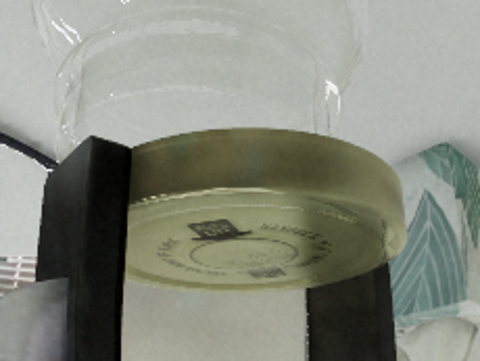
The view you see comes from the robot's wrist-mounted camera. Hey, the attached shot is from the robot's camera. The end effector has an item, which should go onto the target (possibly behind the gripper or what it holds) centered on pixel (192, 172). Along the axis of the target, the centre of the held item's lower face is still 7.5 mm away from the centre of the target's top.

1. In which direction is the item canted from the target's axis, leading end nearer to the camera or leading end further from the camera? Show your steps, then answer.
If it were straight, the item would be seen about 65° from end-on
It's seen about 68° from end-on
Its rear end leans 68 - 65 = 3° further from the camera, so its leading end points nearer to the camera
Answer: nearer

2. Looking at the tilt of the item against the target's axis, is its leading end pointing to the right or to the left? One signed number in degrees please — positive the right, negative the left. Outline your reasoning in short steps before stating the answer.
Leading end at [241, 207]
10 mm back along its center line: [242, 254]
If it were straight, that would be at [240, 253]
The difference has a component of 2.3 px to the right
At about 5.01 px/mm, that's 2.3 / 5.01 = 0.5 mm
Its rear end leans asin(0.5 / 10) = 3° that way, so its leading end points to the left
Answer: -3
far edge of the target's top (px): [194, 227]
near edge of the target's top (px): [188, 85]
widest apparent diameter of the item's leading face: 323 px
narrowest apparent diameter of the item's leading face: 128 px
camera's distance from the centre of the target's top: 11.6 cm
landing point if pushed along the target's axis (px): [241, 175]
